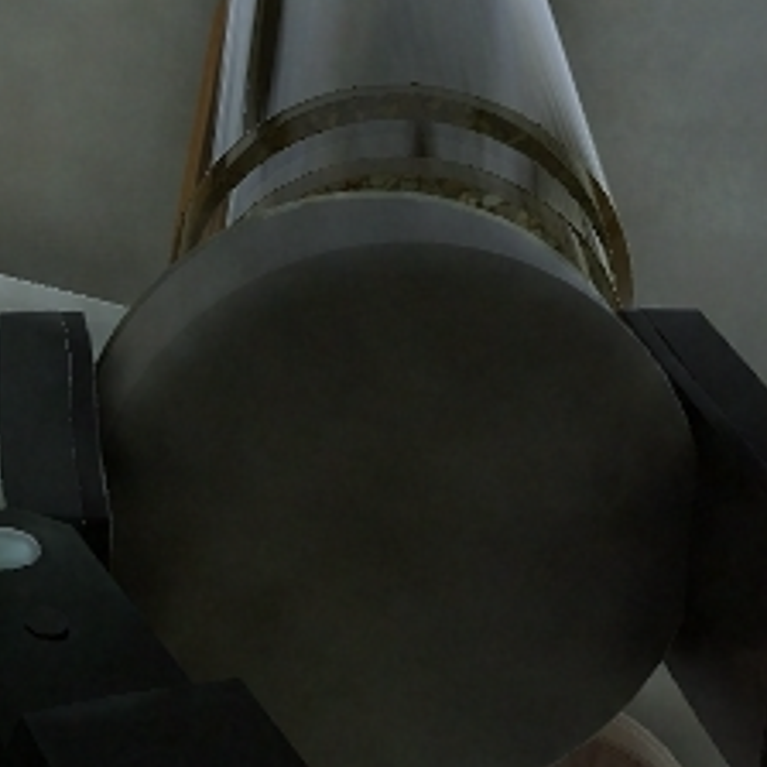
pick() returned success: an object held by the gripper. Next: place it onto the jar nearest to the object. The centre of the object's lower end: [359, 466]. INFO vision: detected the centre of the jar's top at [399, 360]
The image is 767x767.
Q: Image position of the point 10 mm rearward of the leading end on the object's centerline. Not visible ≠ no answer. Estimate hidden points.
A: [386, 520]

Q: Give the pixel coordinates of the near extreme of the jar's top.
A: [390, 155]

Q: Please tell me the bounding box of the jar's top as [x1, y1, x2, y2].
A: [179, 155, 629, 550]

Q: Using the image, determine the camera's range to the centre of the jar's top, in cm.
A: 18.6 cm

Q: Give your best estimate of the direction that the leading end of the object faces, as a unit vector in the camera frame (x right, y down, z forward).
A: [0.01, -0.23, 0.97]

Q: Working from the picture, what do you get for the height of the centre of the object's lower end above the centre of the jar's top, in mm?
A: 24.4

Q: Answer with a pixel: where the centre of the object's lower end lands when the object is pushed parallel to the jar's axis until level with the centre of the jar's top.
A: [356, 327]

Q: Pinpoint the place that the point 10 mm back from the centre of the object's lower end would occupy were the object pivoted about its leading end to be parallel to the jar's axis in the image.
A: [361, 534]

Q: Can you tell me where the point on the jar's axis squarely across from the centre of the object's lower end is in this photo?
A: [408, 502]

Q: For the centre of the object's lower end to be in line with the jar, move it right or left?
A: Right

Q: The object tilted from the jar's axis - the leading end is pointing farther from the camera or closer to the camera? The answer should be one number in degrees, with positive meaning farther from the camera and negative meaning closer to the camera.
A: 6

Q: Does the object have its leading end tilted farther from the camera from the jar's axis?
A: Yes

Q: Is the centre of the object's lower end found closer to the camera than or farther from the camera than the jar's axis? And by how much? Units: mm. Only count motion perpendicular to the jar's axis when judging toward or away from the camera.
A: 3.3 mm closer

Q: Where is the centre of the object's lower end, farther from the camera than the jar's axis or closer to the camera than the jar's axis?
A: Closer

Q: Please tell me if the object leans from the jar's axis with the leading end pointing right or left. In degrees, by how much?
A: 11° left

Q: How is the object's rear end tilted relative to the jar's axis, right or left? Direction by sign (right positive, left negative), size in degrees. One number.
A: 11

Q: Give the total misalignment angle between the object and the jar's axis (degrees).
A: 12
